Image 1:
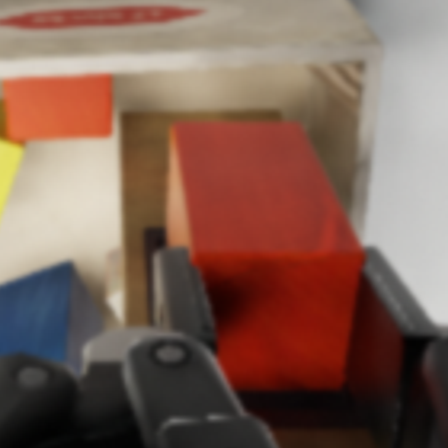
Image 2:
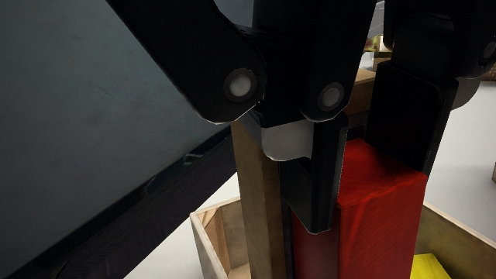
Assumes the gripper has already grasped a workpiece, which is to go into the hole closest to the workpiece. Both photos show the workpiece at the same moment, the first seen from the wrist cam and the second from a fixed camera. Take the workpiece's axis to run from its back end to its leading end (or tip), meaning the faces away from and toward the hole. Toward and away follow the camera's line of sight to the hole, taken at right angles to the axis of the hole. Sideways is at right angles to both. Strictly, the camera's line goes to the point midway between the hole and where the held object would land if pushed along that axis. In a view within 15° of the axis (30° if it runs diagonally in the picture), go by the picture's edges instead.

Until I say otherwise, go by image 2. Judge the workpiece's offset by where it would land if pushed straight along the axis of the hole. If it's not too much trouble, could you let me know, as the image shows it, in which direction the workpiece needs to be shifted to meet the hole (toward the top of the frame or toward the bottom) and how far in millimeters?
Toward the top of the frame, 2 mm
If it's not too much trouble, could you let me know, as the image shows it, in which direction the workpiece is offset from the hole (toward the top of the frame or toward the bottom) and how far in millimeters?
Toward the bottom of the frame, 2 mm
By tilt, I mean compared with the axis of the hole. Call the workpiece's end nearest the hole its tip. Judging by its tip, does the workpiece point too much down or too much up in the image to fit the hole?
up
